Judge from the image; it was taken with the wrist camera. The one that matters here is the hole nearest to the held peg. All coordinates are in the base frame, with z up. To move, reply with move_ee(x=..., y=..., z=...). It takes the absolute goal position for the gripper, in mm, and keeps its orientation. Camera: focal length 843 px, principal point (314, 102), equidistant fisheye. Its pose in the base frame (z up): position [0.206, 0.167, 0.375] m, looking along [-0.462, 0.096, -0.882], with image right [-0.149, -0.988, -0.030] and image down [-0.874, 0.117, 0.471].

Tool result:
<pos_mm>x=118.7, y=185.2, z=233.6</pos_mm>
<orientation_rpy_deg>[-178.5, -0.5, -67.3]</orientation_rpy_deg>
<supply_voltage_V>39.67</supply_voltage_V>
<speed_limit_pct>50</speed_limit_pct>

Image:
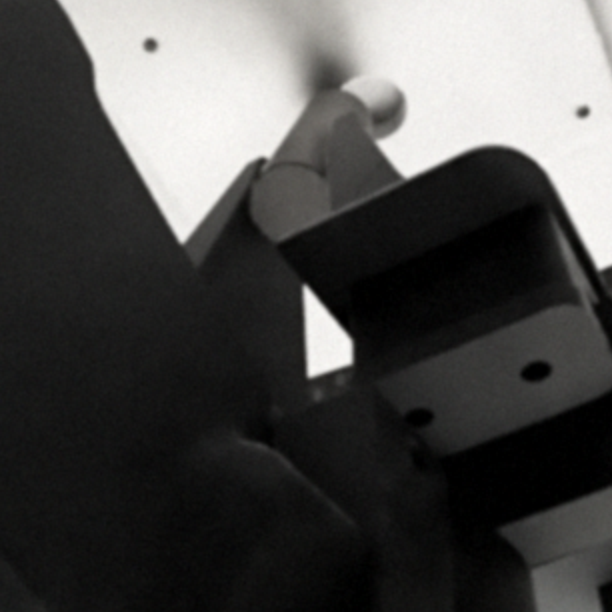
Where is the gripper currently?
x=118.7, y=185.2, z=233.6

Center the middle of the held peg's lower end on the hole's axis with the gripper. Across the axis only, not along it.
move_ee(x=117.5, y=177.6, z=233.6)
